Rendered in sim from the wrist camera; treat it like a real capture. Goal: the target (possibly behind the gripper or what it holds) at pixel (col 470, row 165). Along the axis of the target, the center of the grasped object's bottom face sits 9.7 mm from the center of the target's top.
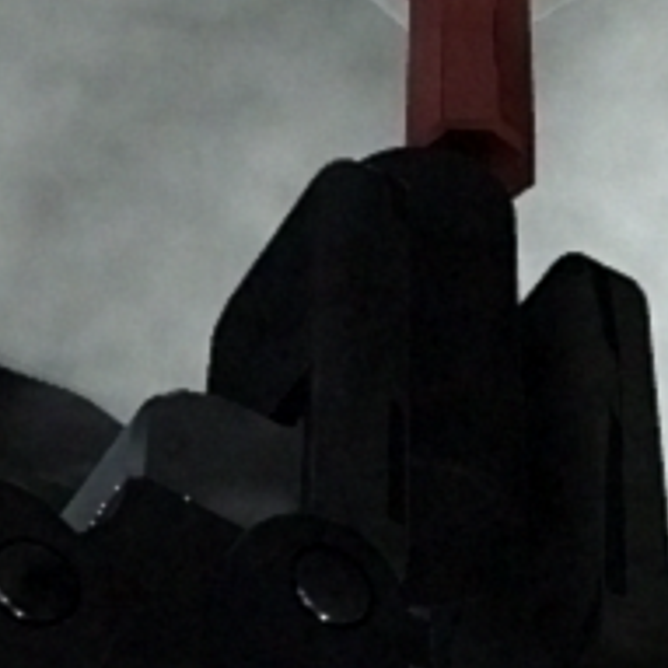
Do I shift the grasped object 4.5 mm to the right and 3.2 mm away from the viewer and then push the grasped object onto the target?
No. Tilt the grasped object's back end 4 deg away from the viewer, pivoting on its leading end. Then make that move, and push it straight on.

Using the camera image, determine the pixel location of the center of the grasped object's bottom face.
(419, 217)

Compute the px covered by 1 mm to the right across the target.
10.9

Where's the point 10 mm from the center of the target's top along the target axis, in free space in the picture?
(470, 246)

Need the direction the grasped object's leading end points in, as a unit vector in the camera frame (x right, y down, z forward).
[0.09, -0.55, 0.83]

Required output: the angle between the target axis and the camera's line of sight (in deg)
45 deg

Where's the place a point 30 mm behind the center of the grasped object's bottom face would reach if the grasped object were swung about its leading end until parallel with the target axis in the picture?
(413, 506)

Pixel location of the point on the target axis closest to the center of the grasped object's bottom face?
(470, 243)

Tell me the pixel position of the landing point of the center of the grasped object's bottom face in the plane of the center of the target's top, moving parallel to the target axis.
(421, 139)
